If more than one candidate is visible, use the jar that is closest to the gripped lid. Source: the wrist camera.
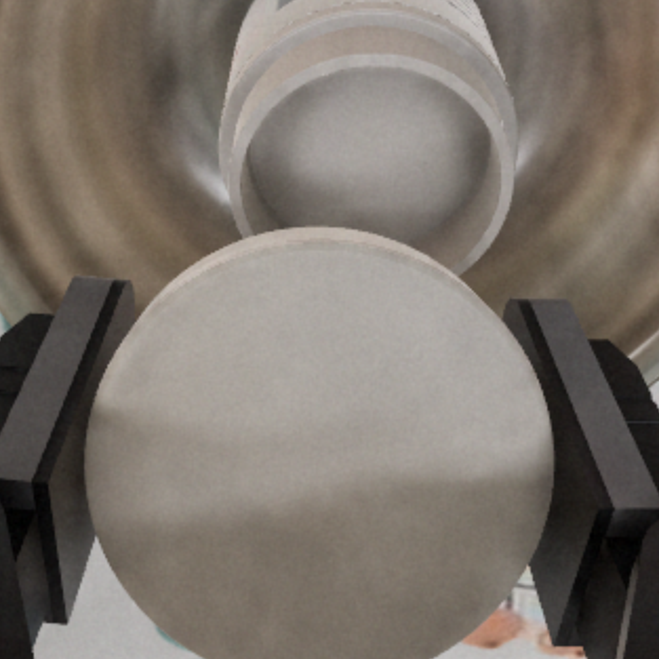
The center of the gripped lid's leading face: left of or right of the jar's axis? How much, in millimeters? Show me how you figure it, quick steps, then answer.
Leading end at (316, 438), jar at (370, 189)
Gap along the axis ≈ 44.4 mm
Pushed straight on, it lands at (318, 242)
Its miss has a component of 52.8 px left
Scale that way ≈ 6.53 px/mm
Offset = 52.8 / 6.53 = 8.1 mm
Answer: Left, 8.1 mm

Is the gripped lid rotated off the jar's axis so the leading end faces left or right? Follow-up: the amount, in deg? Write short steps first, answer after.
Leading end at (316, 438)
10 mm back along its center line: (318, 467)
If it were straight, that would be at (315, 500)
The difference has a component of 4.8 px right
At about 9.04 px/mm, that's 4.8 / 9.04 = 0.5 mm
Its tail end leans asin(0.5 / 10) = 3° that way, so its leading end points left
Answer: Left, 3°

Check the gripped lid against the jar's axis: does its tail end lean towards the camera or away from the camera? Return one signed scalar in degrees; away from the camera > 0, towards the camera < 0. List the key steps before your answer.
Leading end at (316, 438)
10 mm back along its center line: (318, 467)
If it were straight, that would be at (315, 500)
The difference has a component of 26.5 px towards the camera
At about 6.46 px/mm, that's 26.5 / 6.46 = 4.1 mm
Its tail end leans asin(4.1 / 10) = 24° that way, so its leading end points away from the camera
Answer: -24

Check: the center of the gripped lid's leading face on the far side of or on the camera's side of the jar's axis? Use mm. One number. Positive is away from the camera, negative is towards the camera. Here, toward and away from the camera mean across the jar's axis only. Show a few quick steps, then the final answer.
Leading end at (316, 438), jar at (370, 189)
Gap along the axis ≈ 44.4 mm
Pushed straight on, it lands at (318, 242)
Its miss has a component of 51.1 px away from the camera
Scale that way ≈ 5.64 px/mm
Offset = 51.1 / 5.64 = 9.1 mm
Answer: 9.1

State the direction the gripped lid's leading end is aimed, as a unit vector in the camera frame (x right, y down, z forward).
[0.00, -0.18, 0.98]
